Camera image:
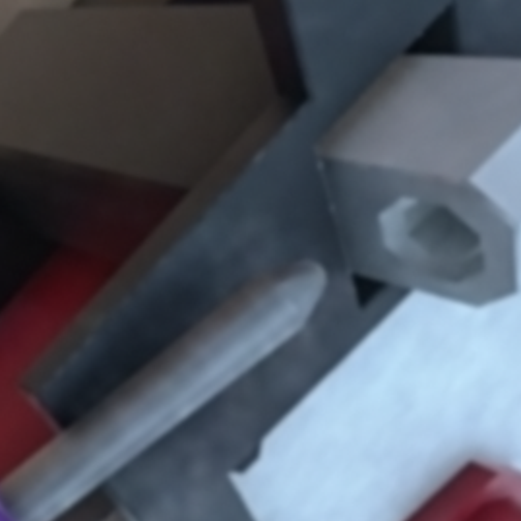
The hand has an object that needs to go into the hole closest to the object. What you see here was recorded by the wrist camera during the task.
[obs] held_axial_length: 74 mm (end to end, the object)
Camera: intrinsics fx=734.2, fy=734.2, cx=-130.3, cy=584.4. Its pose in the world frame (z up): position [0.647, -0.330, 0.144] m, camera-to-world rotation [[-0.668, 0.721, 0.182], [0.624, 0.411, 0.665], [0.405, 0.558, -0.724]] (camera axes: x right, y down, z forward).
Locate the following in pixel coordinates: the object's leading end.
(317, 271)
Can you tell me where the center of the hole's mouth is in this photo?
(431, 241)
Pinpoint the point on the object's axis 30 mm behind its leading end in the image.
(43, 486)
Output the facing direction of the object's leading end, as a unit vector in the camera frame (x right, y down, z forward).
[0.75, -0.60, -0.29]
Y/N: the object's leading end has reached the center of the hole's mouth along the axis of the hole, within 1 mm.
no
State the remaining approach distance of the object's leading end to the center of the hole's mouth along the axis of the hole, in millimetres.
11 mm
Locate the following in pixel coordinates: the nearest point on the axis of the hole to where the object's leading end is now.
(338, 332)
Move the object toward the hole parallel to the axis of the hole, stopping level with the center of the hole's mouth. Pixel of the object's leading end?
(417, 170)
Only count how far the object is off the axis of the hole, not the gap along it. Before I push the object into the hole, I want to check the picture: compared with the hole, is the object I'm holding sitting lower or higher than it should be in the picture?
higher
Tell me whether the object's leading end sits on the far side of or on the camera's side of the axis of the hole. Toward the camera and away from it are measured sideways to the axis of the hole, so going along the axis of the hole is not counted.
camera's side
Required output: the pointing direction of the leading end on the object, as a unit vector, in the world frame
[-0.98, 0.03, 0.17]
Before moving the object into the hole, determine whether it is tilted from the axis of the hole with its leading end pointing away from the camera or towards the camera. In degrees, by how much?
towards, 4.5°
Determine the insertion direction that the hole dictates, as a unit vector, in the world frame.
[-1.00, 0.00, 0.01]
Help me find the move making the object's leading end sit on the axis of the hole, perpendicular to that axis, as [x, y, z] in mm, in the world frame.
[0.0, 8.5, 0.2]
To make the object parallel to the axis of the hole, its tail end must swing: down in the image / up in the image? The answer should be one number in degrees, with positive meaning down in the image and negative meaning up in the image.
8.5
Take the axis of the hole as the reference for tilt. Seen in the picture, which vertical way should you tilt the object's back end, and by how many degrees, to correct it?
Down, 8.5°
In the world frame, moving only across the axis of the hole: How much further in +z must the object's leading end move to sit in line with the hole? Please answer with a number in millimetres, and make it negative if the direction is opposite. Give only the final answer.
0
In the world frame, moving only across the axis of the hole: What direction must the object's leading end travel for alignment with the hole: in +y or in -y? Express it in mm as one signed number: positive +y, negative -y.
8
